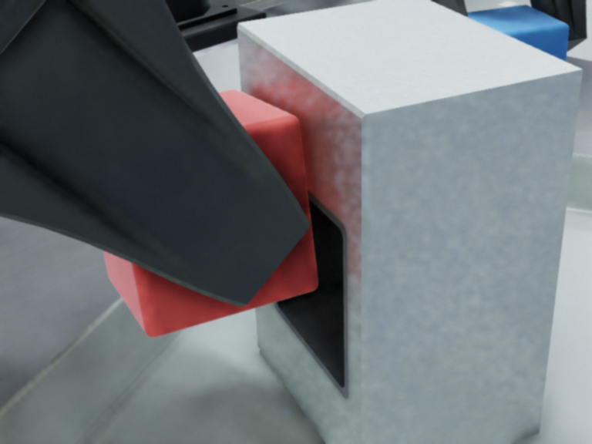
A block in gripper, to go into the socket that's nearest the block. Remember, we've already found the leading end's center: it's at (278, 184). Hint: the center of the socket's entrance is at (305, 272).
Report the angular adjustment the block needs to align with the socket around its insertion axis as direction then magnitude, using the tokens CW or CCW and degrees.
CW 9
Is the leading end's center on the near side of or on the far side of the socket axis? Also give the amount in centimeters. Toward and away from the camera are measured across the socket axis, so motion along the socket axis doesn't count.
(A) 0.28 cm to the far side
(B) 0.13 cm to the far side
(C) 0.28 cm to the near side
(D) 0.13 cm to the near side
B
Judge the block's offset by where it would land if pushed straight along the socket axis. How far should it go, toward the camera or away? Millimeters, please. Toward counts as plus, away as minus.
+1.3 mm
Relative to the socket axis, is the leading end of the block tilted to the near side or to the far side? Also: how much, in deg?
0°
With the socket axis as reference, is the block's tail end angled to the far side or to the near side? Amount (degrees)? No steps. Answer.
0°
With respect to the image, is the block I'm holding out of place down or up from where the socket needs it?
up
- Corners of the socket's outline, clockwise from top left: (268, 159), (342, 231), (344, 391), (276, 304)
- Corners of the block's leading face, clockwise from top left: (237, 86), (301, 114), (322, 291), (259, 240)
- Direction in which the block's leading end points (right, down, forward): [0.91, -0.24, 0.33]
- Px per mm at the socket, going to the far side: 1.6
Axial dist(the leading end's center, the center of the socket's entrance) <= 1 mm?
Yes
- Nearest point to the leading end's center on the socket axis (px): (302, 273)
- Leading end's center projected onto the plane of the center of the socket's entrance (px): (281, 183)
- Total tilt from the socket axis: 1°
